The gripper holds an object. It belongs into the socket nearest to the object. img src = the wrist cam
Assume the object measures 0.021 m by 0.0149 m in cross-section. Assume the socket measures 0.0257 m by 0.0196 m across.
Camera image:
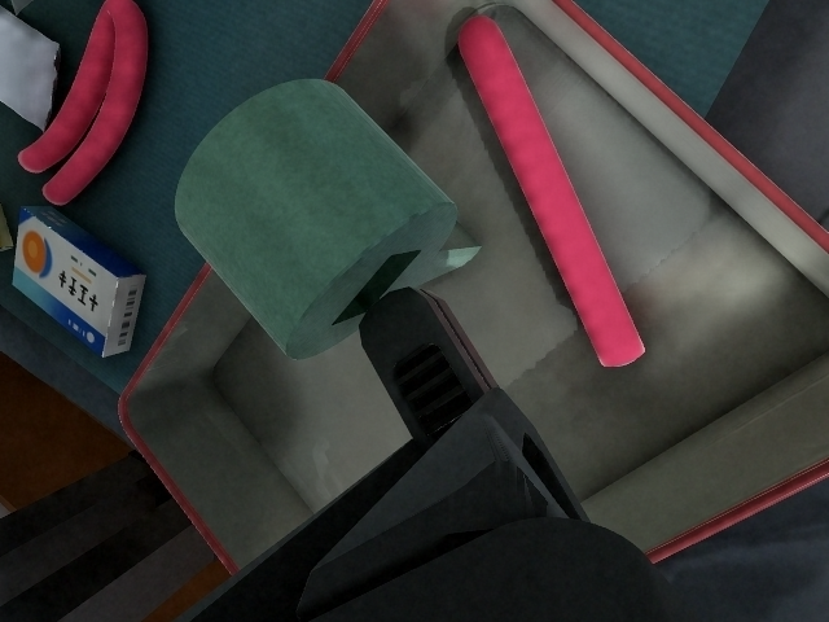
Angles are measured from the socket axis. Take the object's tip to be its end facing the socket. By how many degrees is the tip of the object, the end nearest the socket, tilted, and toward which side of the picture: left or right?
11° to the right
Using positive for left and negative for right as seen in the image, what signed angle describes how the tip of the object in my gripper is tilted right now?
-11°
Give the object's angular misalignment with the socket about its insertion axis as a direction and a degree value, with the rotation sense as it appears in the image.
clockwise 8 deg
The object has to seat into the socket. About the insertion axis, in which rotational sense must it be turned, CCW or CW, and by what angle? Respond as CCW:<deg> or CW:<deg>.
CCW:8
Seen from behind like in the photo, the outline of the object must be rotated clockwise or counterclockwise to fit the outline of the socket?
counterclockwise
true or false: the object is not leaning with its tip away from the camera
false
